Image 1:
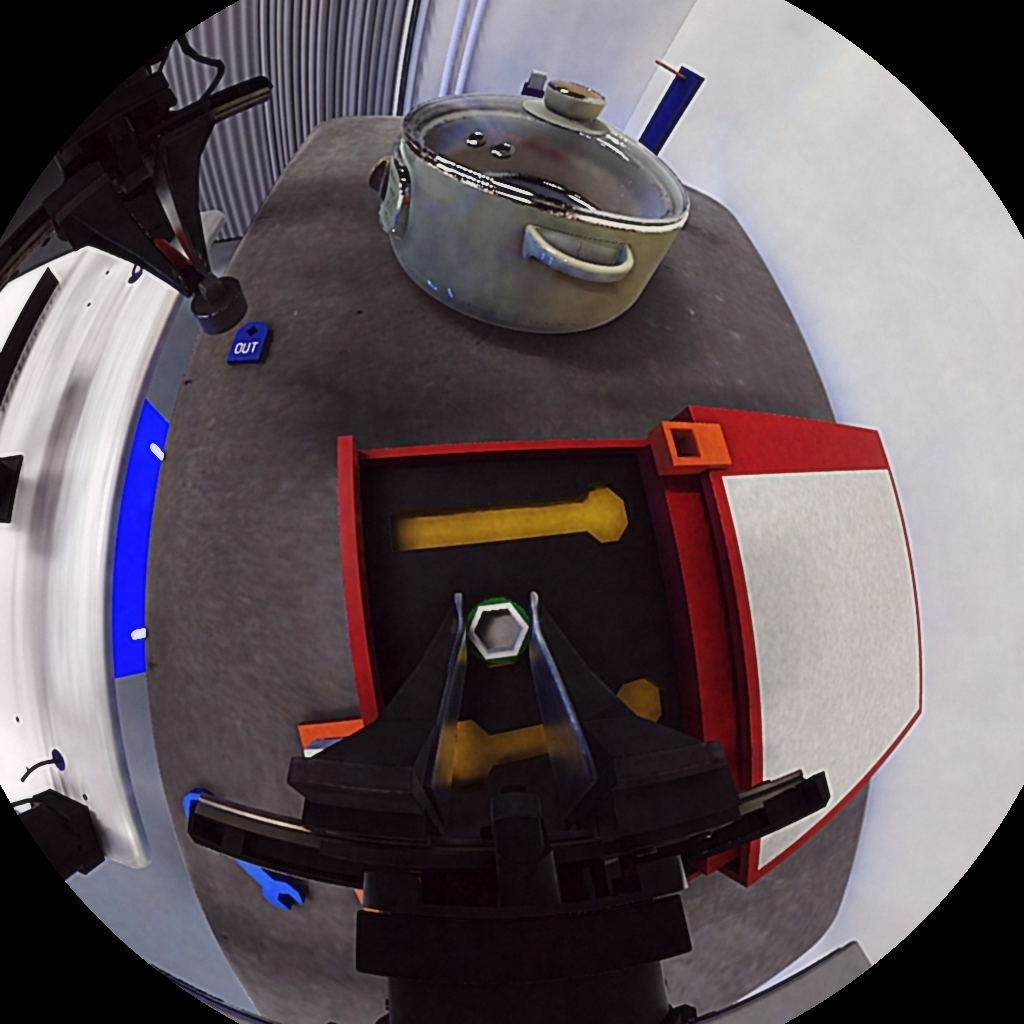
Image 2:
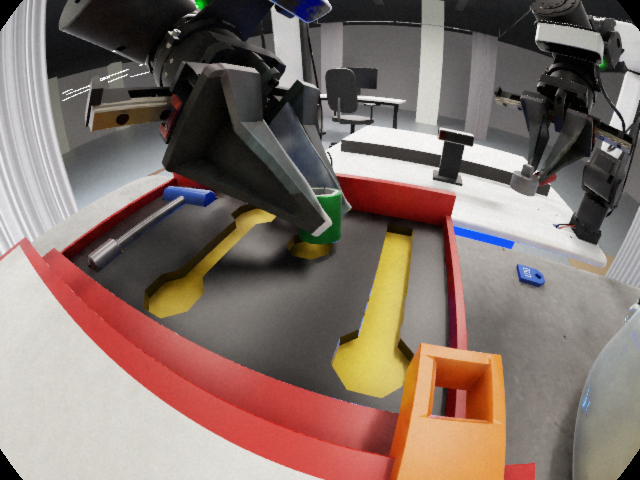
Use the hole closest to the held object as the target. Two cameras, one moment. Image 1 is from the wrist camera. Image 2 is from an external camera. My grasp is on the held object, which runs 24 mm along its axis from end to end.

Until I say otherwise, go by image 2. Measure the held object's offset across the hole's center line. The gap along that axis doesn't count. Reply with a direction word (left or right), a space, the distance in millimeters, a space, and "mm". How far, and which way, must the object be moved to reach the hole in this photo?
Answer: left 5.5 mm
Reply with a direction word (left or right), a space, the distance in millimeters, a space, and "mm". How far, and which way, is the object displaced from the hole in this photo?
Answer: right 5.5 mm
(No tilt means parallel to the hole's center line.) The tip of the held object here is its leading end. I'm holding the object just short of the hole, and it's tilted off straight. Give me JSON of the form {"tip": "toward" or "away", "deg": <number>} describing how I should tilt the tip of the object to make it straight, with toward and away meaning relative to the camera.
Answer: {"tip": "away", "deg": 11}
